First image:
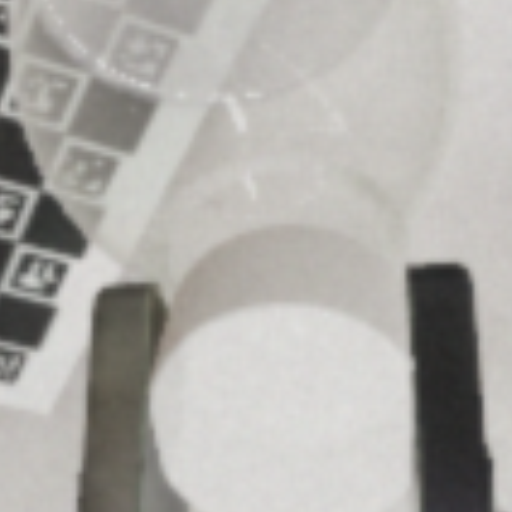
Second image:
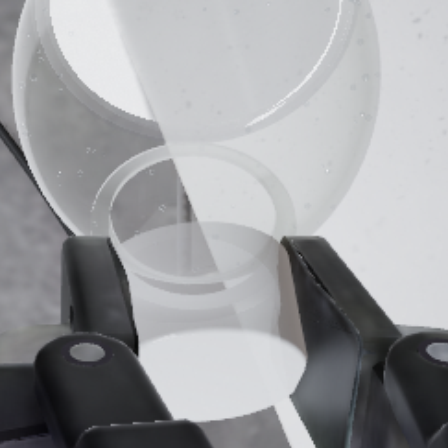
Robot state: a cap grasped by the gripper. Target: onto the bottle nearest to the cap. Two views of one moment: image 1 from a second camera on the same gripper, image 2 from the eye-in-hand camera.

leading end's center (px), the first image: (293, 342)
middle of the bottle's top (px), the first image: (279, 270)
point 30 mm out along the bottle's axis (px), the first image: (317, 474)
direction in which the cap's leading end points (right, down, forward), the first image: [0.07, -0.51, 0.86]
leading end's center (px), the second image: (191, 275)
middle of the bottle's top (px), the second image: (191, 234)
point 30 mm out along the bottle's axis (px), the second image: (192, 363)
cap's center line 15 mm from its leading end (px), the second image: (203, 363)
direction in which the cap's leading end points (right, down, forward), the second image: [0.00, -0.81, 0.59]
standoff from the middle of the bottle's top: 11.2 mm
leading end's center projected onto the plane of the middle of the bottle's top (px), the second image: (191, 232)
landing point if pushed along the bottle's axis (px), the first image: (280, 273)
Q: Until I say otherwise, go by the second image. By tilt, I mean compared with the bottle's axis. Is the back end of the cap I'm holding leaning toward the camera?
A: No.
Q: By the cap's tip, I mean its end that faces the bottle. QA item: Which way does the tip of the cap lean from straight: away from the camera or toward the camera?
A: The tip leans 19° toward the camera.
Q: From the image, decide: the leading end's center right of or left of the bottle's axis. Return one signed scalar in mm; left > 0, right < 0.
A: 0.0
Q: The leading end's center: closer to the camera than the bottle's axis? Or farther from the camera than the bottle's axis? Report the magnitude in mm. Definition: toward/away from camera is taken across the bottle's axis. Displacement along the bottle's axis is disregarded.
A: closer, 0.5 mm
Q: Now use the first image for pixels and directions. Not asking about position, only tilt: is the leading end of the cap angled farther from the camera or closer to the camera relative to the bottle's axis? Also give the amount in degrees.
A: farther, 19°
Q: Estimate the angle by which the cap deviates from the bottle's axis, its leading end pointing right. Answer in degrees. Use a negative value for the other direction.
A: 8
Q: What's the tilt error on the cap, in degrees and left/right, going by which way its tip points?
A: 8° right
